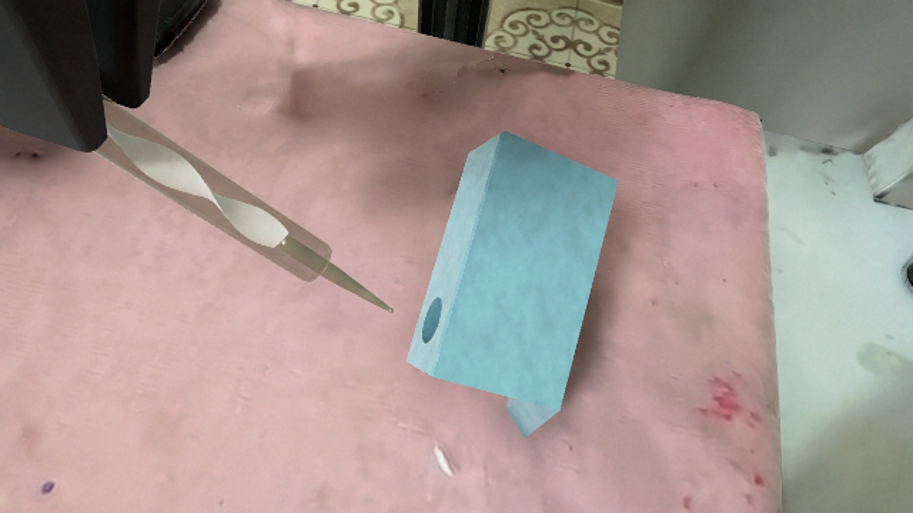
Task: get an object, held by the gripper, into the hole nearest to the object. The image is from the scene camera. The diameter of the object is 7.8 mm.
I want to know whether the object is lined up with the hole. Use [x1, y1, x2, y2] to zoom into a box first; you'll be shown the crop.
[220, 170, 490, 440]
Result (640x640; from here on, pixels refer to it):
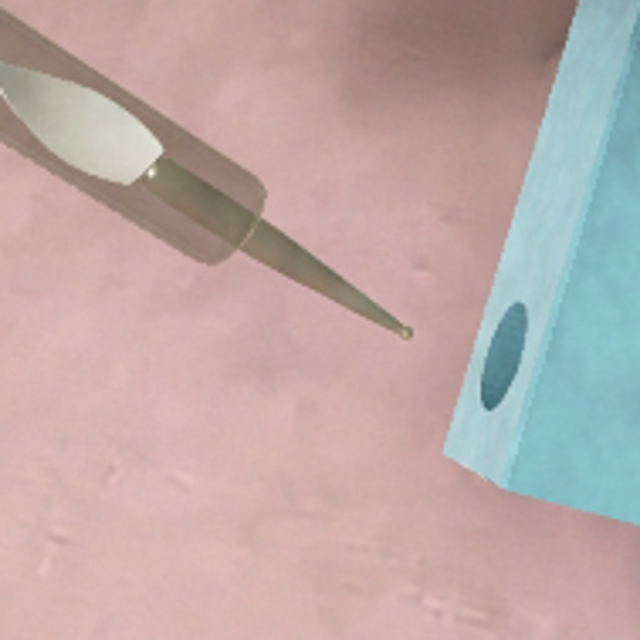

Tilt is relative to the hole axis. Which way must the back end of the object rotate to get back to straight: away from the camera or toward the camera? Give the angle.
Away from the camera, 11°

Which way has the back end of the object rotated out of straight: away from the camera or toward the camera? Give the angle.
Toward the camera, 11°

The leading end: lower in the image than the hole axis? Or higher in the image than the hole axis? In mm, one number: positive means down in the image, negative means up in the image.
0.7

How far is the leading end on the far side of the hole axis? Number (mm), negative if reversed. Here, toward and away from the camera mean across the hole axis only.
-0.3

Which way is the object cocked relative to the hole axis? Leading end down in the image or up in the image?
down
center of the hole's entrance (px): (503,355)
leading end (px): (411,336)
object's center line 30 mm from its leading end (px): (84,127)
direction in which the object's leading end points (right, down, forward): [0.72, 0.54, 0.43]
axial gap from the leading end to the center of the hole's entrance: 8.1 mm
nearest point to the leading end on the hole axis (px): (413,328)
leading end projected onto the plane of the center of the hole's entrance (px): (502,363)
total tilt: 18 degrees
